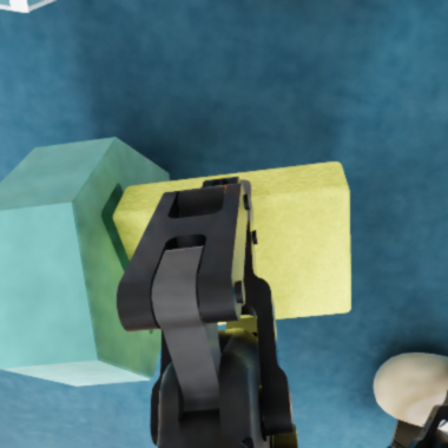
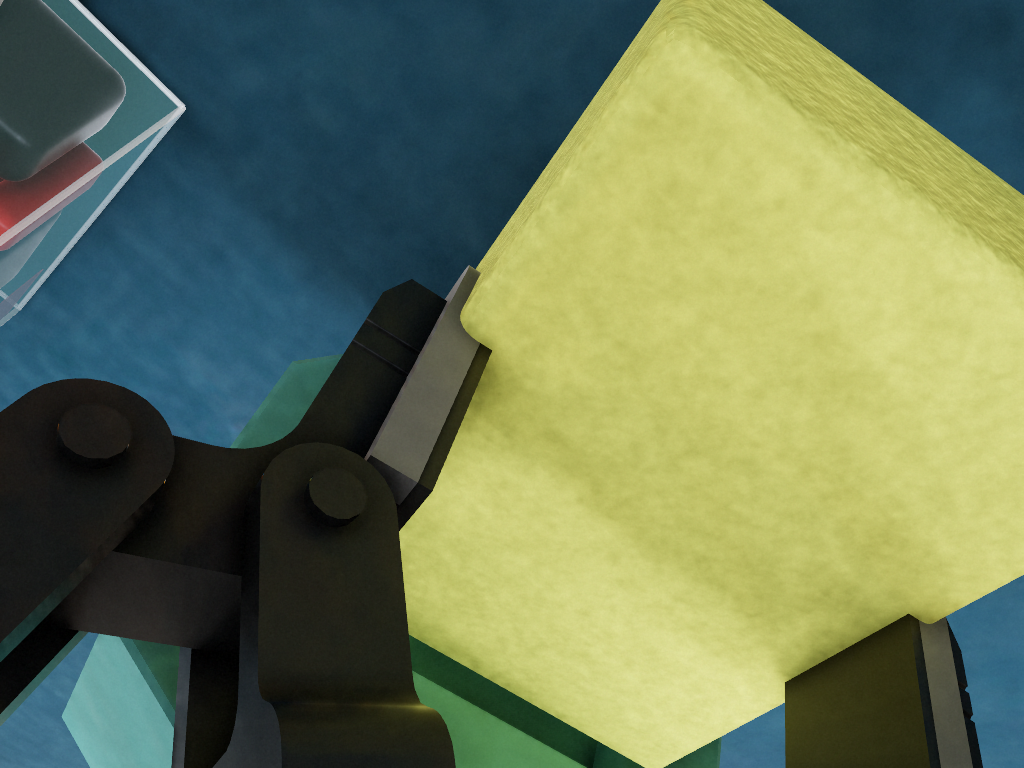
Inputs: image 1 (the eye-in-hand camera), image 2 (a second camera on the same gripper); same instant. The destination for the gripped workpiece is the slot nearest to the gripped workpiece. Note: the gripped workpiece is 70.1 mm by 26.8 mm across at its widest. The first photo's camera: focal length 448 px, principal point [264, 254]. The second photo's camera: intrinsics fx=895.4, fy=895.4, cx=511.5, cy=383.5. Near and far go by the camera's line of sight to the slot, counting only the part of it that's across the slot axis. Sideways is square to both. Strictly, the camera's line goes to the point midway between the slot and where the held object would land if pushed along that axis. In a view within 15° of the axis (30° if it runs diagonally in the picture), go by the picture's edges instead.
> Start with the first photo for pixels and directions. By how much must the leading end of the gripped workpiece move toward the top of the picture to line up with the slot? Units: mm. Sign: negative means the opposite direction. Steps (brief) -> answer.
Leading end at [141, 262], slot at [135, 262]
Gap along the axis ≈ 1.6 mm
Pushed straight in, it lands at [137, 262]
Its miss has a component of 0.6 px toward the bottom of the picture
Scale that way ≈ 2.1 px/mm
Offset = 0.6 / 2.1 = 0.3 mm
So: 0.3

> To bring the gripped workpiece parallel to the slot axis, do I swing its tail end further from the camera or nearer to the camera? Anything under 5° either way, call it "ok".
ok

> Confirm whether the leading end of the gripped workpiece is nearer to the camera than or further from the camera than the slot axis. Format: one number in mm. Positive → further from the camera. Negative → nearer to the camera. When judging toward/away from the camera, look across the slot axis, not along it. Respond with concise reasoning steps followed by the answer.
The first photo: leading end at [141, 262], slot at [135, 262]
The second photo: leading end at [496, 612], slot at [481, 620]
Let g be the gap along the axis, d the offset away from the first photo's camera, and s the offset downward in the first photo
s ≈ 0.3 mm
In the first photo it looks 2.4 mm out along the axis: 0.93 g + 0.36 d = 2.4
In the second photo it looks 2.8 mm out along the axis: 0.61 g + 0.77 d - 0.17 s = 2.8
Solving: g = 1.7 mm, d = 2.4 mm
So: 2.4
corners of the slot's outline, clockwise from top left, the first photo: [118, 180], [162, 297], [151, 336], [99, 214]
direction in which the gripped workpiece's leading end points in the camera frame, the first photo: [-0.99, 0.10, 0.07]
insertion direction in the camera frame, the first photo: [-0.99, 0.10, 0.09]
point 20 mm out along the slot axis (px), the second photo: [540, 565]
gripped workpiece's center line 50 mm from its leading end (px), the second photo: [675, 451]
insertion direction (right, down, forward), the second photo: [-0.48, 0.59, 0.65]
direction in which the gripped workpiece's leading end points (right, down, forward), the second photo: [-0.49, 0.59, 0.64]
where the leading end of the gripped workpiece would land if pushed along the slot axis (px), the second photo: [491, 616]
